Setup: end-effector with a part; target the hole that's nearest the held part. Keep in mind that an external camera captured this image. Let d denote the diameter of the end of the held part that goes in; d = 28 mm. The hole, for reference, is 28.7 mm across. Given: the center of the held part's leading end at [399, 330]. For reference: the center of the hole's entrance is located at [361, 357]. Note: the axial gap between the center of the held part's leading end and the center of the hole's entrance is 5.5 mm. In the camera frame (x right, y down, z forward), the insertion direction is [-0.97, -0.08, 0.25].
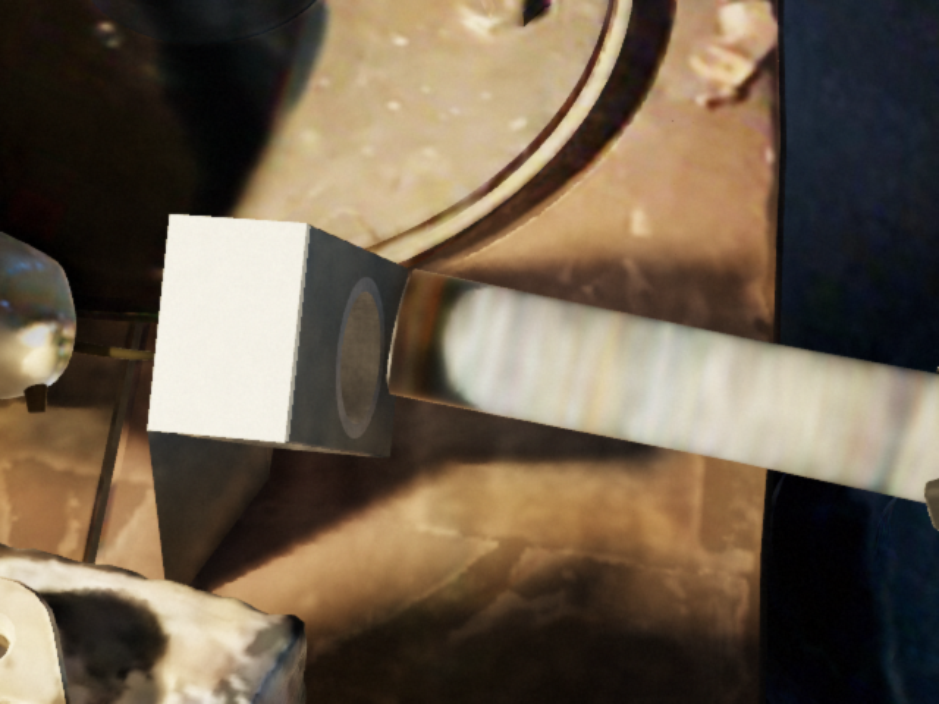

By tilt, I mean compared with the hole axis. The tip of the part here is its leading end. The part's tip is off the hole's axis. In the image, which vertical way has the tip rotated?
Up
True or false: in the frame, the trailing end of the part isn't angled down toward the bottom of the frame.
False
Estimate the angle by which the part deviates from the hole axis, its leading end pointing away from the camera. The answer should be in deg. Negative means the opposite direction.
-10.4
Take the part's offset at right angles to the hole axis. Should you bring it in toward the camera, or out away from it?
In toward the camera
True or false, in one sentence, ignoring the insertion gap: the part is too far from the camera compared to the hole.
True, it is too far from the camera.
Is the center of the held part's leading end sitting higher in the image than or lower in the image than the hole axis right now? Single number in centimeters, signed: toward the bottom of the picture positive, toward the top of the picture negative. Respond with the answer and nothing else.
-0.7
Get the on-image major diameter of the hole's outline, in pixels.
132
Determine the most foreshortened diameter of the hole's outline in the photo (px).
38
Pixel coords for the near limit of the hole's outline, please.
[341, 356]
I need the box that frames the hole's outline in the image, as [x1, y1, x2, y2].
[340, 291, 380, 423]
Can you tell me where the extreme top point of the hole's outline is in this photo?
[366, 291]
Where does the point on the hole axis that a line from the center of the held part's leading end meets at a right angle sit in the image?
[385, 359]
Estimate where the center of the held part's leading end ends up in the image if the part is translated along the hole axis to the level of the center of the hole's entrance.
[375, 329]
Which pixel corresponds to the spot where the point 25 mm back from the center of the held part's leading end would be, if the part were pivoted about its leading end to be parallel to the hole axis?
[509, 339]
